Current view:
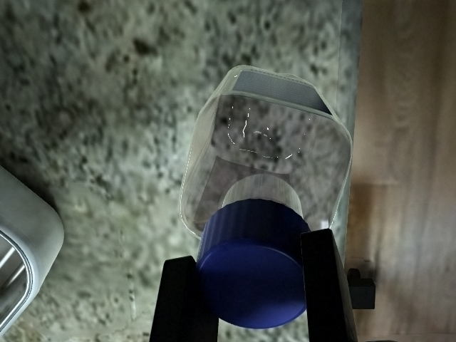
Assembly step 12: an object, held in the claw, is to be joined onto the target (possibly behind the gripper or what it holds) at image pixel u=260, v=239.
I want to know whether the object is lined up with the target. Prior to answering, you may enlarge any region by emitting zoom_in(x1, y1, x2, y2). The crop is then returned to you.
zoom_in(170, 160, 350, 340)
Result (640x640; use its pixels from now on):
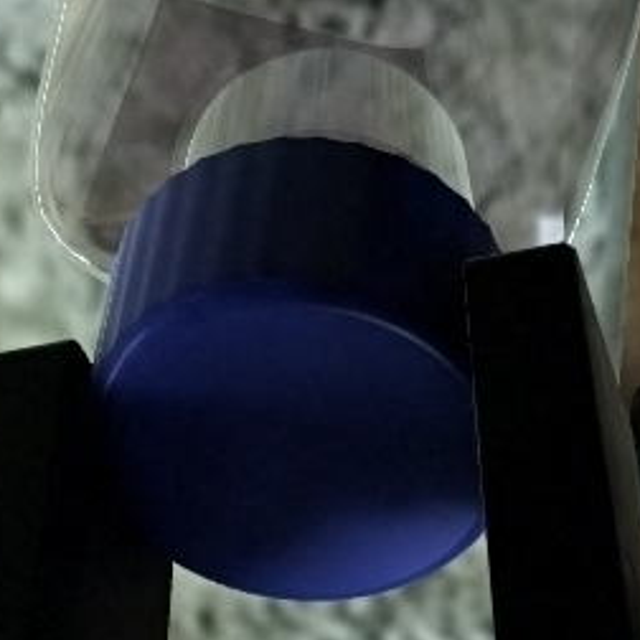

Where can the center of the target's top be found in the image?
(321, 281)

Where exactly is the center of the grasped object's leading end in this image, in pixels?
(309, 305)

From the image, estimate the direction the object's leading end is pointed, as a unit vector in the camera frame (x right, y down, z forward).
[0.10, -0.49, 0.86]

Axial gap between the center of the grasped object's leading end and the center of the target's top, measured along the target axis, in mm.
4.5 mm

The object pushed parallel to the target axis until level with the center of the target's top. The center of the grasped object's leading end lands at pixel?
(311, 279)

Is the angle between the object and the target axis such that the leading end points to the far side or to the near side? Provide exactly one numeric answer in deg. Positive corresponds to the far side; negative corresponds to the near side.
-12

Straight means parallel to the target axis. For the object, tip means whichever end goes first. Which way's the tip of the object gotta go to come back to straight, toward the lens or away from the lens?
Away

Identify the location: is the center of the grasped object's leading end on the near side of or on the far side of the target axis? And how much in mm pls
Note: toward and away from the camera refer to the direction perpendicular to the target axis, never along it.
0.1 mm to the near side
